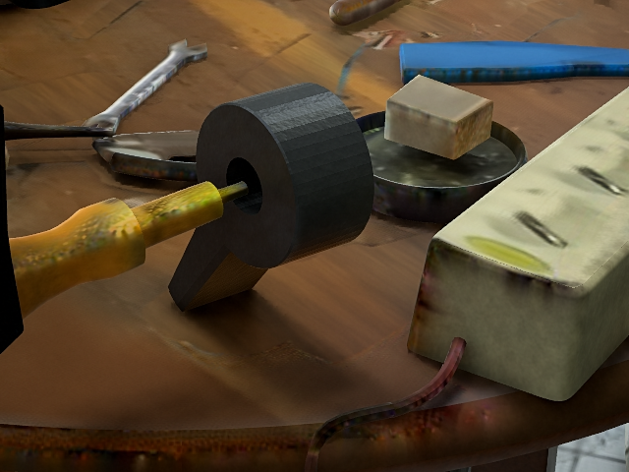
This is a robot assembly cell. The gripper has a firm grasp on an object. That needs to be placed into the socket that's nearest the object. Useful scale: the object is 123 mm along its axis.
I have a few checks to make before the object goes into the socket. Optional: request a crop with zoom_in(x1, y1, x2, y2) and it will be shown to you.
zoom_in(130, 80, 310, 260)
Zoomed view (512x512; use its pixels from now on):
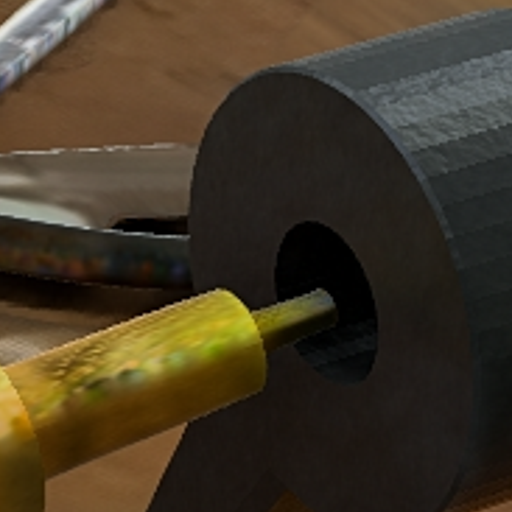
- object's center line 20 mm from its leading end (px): (160, 370)
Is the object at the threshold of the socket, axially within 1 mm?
yes
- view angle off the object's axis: 61°
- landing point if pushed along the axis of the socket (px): (328, 307)
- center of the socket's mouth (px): (325, 305)
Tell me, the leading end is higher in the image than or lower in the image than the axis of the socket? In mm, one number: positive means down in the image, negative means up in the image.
+0.2
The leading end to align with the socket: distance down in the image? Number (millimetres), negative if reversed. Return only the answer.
-0.2
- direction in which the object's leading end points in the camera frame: [0.80, -0.32, 0.51]
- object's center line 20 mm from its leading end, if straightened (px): (163, 357)
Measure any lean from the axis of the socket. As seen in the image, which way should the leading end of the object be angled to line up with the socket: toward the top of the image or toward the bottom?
bottom
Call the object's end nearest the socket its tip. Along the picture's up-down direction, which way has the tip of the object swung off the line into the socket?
Upward
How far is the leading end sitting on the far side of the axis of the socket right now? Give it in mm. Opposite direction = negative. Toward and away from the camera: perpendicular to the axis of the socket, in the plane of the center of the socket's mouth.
-0.5
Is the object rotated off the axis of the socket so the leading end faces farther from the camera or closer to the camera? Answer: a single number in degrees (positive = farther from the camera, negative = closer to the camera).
-4
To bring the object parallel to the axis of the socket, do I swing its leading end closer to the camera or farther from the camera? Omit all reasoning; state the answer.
farther
